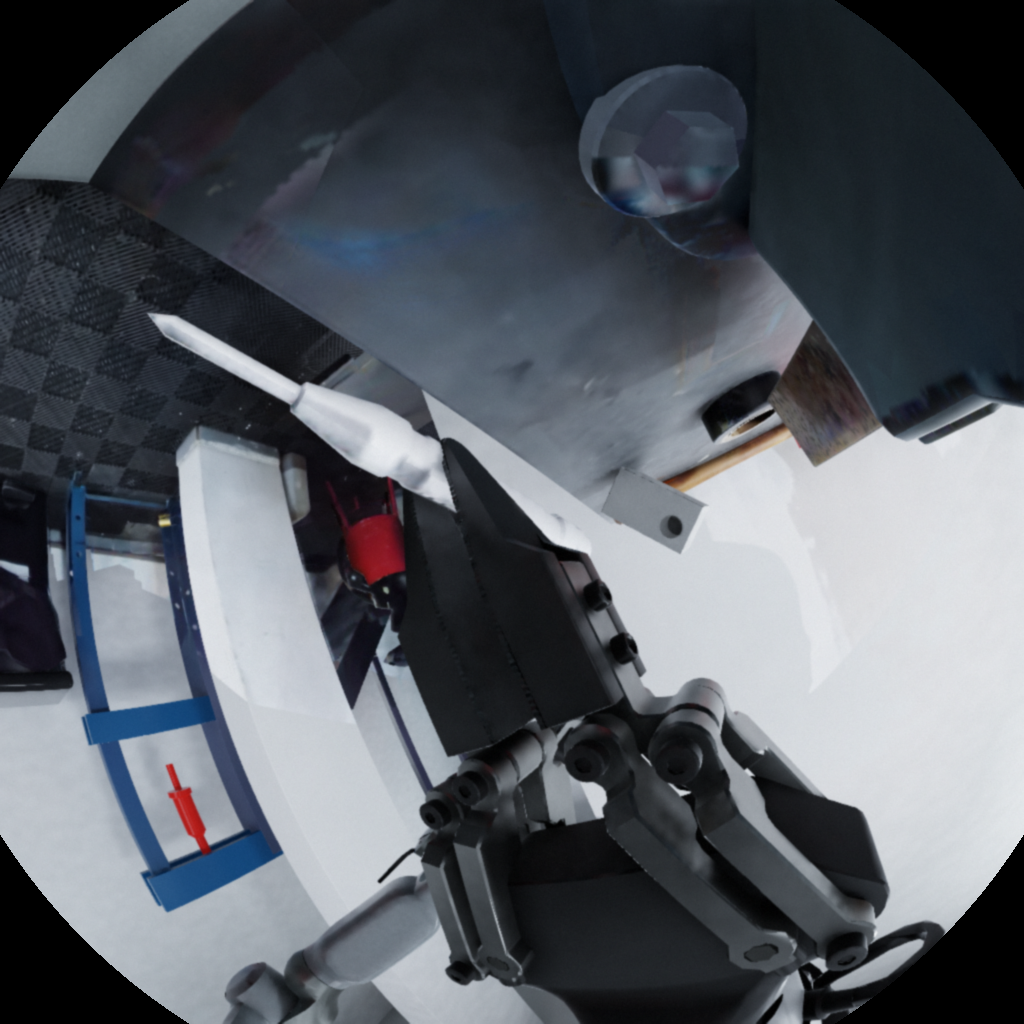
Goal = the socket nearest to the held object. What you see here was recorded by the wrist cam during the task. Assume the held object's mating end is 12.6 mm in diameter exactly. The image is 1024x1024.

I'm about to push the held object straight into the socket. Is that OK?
No. Swing the held object's back end 8.0° right and 21.9° down in the image, pivoting on its leading end. Shift the held object 2 mm down in the image. Then push it straight in.
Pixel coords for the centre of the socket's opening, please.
(671, 526)
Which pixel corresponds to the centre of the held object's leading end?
(580, 552)
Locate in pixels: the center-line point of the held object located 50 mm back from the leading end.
(473, 493)
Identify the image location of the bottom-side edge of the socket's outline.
(670, 538)
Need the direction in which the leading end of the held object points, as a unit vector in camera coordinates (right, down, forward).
[0.62, 0.34, 0.71]
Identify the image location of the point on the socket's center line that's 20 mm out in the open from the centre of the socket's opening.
(664, 529)
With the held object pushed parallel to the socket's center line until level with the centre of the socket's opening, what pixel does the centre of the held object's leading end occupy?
(671, 524)
